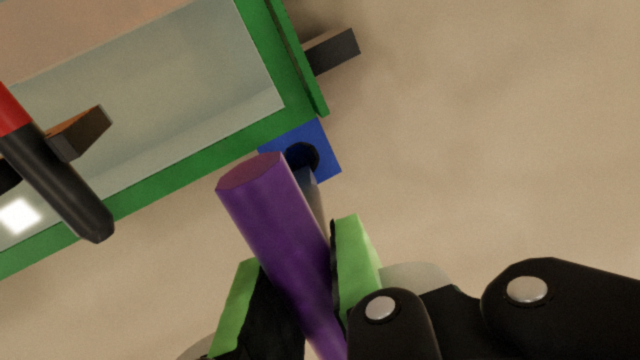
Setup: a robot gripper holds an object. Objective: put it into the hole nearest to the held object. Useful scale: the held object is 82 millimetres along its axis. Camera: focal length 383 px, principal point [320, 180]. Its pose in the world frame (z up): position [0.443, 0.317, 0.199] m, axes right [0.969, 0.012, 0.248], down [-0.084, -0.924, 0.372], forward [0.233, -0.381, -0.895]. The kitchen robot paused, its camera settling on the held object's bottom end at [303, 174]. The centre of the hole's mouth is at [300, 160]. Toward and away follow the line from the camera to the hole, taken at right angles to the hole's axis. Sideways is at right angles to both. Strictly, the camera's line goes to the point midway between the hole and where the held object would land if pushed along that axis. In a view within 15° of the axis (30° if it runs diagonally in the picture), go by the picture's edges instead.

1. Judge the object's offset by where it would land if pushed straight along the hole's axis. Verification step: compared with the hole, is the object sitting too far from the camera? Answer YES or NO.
YES
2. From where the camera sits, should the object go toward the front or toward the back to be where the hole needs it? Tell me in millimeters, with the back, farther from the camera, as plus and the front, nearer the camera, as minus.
-5.2 mm
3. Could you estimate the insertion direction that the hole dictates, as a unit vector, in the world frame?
[0.00, 0.00, -1.00]
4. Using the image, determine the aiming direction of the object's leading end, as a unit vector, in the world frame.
[0.18, 0.00, -0.98]
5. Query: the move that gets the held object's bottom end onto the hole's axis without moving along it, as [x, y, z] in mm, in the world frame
[-0.7, 5.6, 0.0]
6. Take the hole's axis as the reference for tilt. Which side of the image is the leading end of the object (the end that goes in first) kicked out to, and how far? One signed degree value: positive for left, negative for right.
-9°
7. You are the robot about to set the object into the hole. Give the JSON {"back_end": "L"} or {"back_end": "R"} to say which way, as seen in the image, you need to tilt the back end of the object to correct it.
{"back_end": "R"}
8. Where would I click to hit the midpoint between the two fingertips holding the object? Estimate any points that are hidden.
[315, 266]
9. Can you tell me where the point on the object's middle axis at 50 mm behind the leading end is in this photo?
[309, 236]
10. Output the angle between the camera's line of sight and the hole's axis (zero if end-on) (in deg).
23 deg
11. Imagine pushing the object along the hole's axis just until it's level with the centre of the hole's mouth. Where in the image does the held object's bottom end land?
[302, 172]
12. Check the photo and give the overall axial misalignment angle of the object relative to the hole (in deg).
10 deg
